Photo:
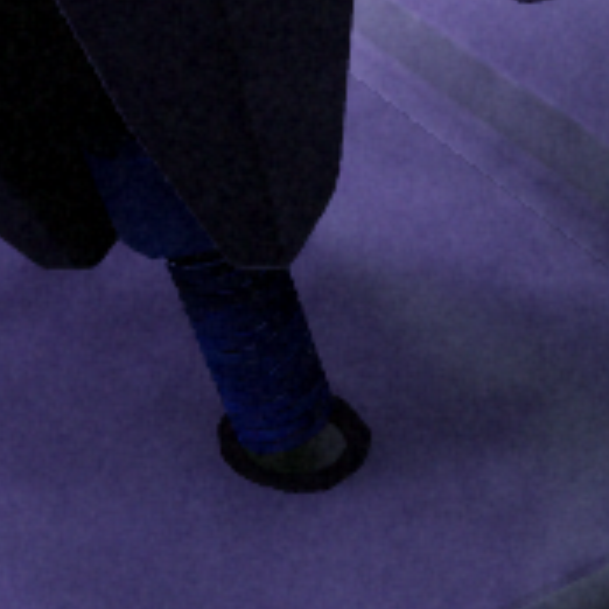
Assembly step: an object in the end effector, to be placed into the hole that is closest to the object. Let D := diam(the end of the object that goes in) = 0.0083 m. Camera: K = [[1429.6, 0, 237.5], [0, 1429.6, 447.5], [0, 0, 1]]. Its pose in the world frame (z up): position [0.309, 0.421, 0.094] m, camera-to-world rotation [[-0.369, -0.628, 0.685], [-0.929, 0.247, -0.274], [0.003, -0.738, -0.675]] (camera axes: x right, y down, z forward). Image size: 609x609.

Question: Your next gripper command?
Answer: Tilt the object's back end 18 deg right, pivoting on its leading end. Move the object 0.7 mm right and 2.6 mm to the far side. Then slide it straight in.
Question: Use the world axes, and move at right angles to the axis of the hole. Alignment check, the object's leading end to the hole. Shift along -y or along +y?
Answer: -y
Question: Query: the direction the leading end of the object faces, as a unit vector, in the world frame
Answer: [-0.15, -0.26, -0.95]
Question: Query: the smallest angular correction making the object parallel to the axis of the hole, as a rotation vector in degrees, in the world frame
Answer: [15, -9, 0]
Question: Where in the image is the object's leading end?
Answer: (284, 418)
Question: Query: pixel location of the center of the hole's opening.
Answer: (293, 437)
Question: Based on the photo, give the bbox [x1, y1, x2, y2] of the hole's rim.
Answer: [239, 402, 346, 473]
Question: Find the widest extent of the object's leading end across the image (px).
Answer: 106 px
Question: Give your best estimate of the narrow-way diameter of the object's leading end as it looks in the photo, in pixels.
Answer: 64 px
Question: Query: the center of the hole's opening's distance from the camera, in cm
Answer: 11.8 cm
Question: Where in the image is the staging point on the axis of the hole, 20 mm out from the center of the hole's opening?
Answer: (301, 234)
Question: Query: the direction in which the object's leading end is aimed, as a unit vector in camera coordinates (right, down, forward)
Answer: [0.30, 0.73, 0.61]
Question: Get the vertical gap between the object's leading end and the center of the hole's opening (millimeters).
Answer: 4.3 mm
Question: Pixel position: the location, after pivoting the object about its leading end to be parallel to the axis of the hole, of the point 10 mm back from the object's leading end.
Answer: (288, 317)
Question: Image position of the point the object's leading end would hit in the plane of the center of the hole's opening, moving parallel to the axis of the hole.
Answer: (283, 458)
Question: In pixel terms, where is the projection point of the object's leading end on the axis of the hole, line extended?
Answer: (294, 397)
